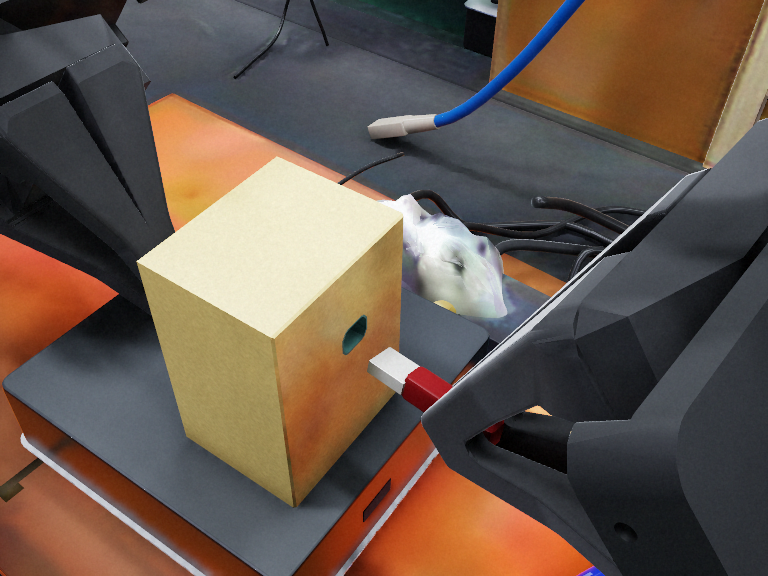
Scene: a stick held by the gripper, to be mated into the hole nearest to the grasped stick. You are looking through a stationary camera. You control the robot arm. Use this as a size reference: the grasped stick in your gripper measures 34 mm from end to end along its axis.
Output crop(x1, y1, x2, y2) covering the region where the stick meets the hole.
crop(320, 280, 470, 430)
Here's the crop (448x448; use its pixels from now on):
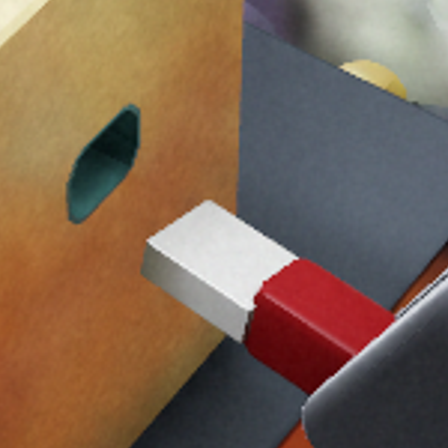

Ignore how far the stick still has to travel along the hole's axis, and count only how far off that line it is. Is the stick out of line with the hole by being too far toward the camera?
No

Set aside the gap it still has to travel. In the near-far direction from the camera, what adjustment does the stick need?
Move it nearer the camera.

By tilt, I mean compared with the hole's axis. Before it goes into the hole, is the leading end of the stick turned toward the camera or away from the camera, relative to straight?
away

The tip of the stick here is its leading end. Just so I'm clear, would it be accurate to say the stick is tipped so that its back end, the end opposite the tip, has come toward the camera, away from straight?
Yes

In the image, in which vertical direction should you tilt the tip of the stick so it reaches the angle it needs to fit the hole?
Down

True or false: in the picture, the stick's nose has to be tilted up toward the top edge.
False
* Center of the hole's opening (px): (104, 164)
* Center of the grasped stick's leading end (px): (173, 235)
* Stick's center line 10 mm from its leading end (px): (272, 301)
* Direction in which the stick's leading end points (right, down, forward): [-0.76, -0.47, 0.45]
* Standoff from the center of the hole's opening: 6.9 mm
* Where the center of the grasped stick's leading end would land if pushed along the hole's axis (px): (103, 197)
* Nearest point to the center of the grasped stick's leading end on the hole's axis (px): (175, 202)
